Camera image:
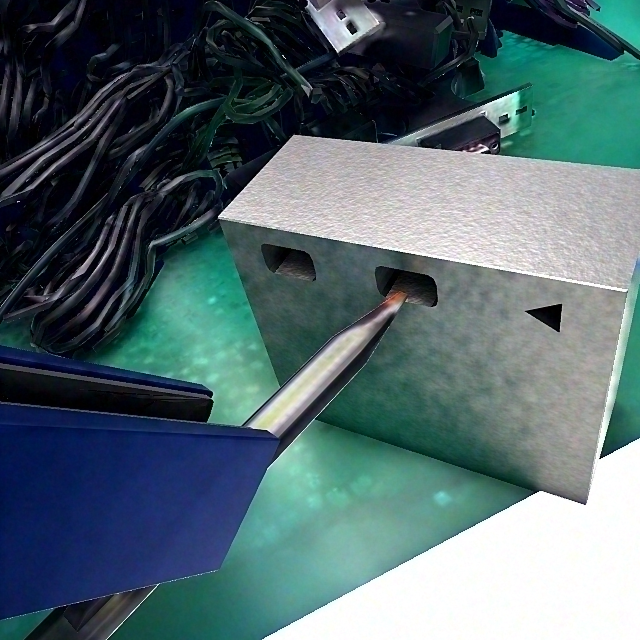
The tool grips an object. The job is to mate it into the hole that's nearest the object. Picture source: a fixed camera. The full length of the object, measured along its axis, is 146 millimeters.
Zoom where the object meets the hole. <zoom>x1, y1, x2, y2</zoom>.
<zoom>330, 250, 490, 410</zoom>
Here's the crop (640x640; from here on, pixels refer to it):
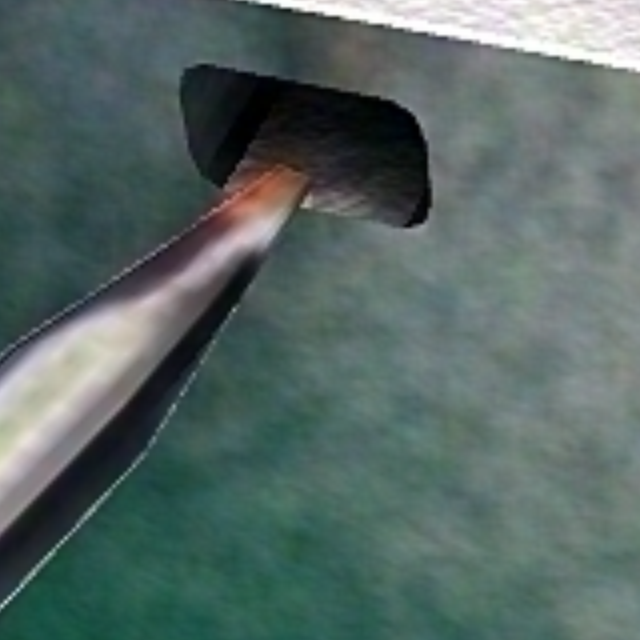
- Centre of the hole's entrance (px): (303, 146)
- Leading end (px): (296, 175)
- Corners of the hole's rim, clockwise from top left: (172, 57), (423, 106), (434, 235), (194, 183)
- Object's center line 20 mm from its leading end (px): (81, 395)
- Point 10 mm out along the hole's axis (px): (235, 261)
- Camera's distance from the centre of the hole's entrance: 15.5 cm
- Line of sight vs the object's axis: 57.8 degrees
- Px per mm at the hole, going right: 16.9
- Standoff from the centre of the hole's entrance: 2.3 mm
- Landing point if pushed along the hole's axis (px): (311, 150)
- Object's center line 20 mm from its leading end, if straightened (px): (153, 419)

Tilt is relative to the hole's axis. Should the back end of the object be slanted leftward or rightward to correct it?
It should be slanted rightward.

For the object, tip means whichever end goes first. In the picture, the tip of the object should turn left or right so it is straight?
left

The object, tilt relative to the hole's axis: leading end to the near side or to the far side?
Near side

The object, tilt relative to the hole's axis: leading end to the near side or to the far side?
Near side
